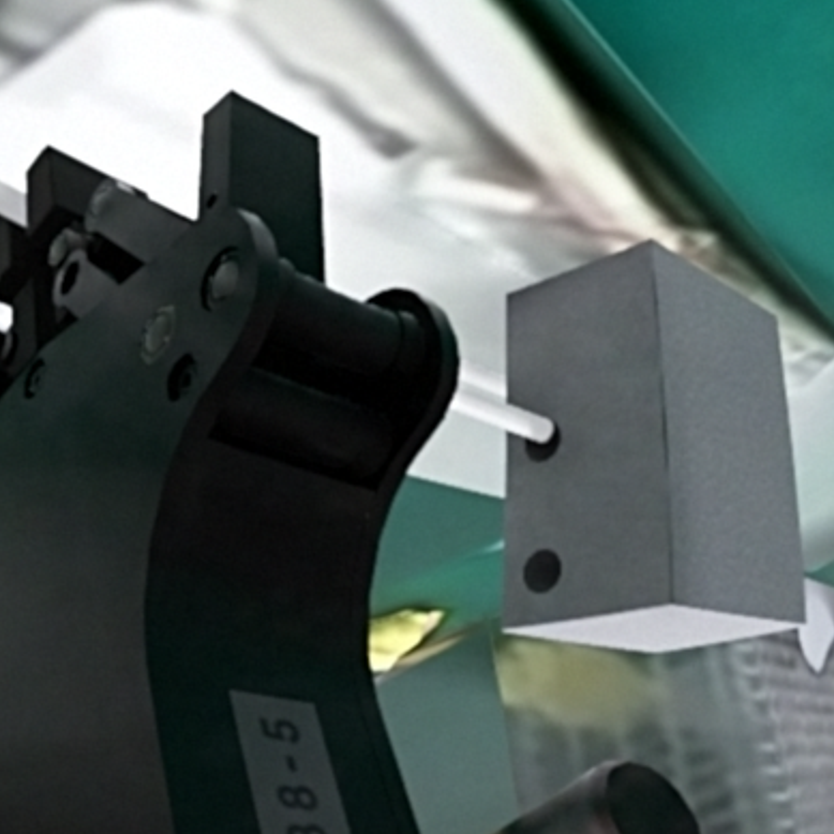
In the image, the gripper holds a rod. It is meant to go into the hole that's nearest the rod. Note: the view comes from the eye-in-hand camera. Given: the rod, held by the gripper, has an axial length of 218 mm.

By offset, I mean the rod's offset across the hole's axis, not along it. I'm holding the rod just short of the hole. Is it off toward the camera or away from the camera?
It's off toward the camera.
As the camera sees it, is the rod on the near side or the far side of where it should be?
the near side
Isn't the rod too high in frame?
Yes
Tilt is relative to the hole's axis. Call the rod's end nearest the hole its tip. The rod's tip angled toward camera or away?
toward
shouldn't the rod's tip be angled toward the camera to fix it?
no
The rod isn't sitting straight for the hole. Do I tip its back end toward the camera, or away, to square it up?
Toward
